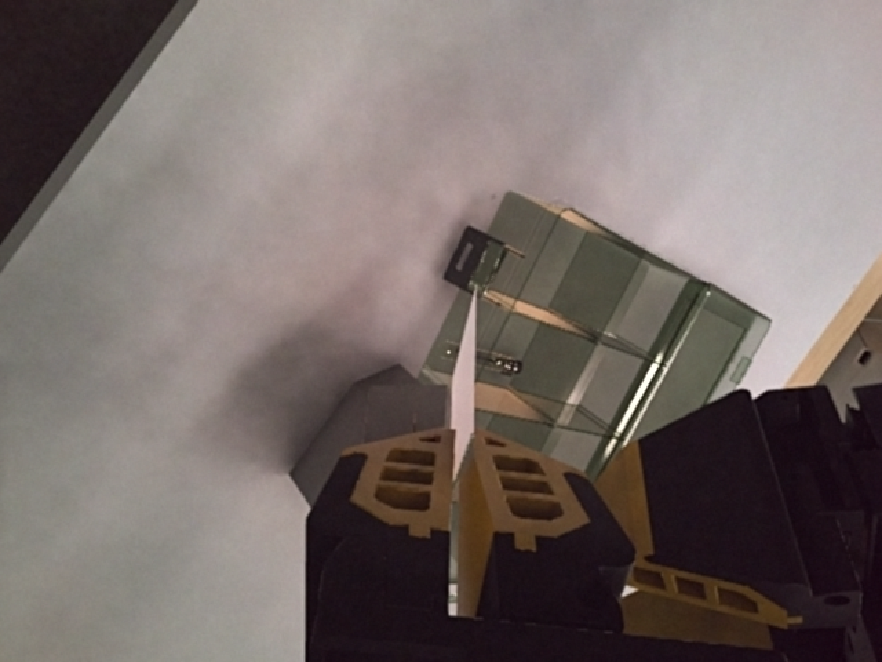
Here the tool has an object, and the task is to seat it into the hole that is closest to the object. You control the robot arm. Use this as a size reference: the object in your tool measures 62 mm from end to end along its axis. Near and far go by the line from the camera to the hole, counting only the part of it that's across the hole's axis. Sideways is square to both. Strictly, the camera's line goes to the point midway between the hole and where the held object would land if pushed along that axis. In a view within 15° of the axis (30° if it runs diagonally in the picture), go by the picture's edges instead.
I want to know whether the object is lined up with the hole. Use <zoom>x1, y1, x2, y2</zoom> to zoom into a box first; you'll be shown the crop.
<zoom>260, 210, 600, 550</zoom>
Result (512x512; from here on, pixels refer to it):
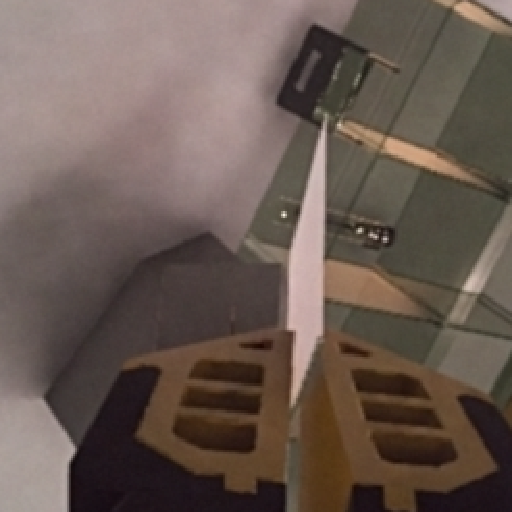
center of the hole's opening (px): x=233, y=383
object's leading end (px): x=288, y=342
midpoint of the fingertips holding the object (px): x=300, y=360
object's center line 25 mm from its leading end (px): x=301, y=300
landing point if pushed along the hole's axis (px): x=303, y=389
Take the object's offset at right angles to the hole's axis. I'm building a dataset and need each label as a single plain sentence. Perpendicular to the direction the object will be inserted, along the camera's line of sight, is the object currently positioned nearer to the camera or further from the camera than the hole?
It is positioned nearer to the camera.
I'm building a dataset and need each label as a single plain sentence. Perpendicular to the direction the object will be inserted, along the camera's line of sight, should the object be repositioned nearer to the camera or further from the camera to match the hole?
It should be repositioned further from the camera.
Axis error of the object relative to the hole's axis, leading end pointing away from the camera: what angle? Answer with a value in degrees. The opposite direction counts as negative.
7
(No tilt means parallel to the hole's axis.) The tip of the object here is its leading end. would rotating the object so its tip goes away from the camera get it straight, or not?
no
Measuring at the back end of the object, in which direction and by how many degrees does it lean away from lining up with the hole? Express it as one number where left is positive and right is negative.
-10°
